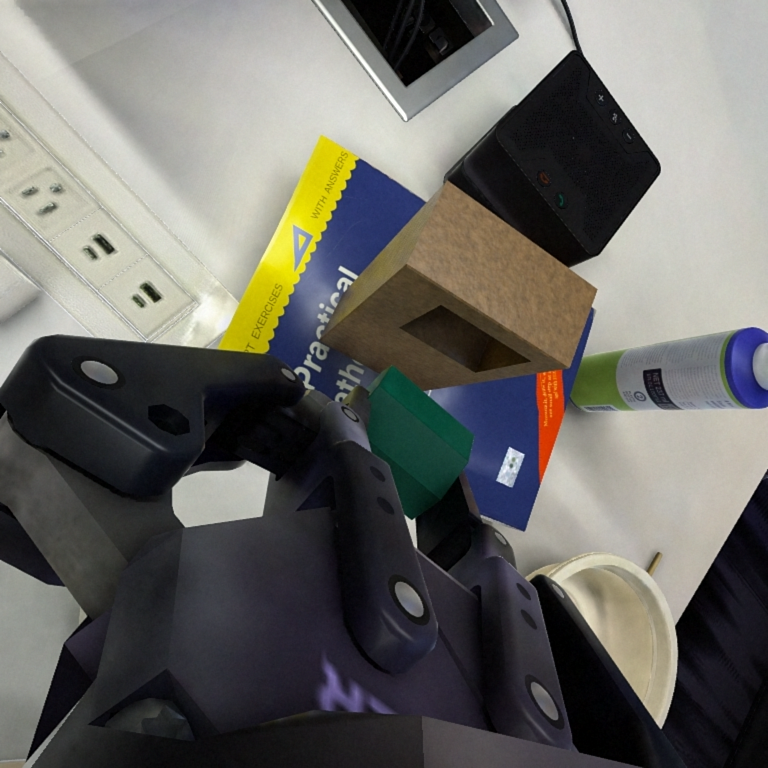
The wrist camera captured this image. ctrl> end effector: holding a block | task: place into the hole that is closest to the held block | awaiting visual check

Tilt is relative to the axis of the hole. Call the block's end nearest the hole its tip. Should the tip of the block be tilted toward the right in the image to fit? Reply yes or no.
no
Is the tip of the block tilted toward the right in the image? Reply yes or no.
yes
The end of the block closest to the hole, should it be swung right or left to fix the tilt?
It should be swung left.
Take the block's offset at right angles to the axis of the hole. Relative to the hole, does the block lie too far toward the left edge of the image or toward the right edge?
It lies too far toward the left edge.
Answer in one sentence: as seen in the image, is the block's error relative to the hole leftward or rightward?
Its error is leftward.
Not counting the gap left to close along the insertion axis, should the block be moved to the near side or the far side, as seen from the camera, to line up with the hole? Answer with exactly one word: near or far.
far
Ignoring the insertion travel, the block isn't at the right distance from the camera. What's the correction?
Move it farther from the camera.
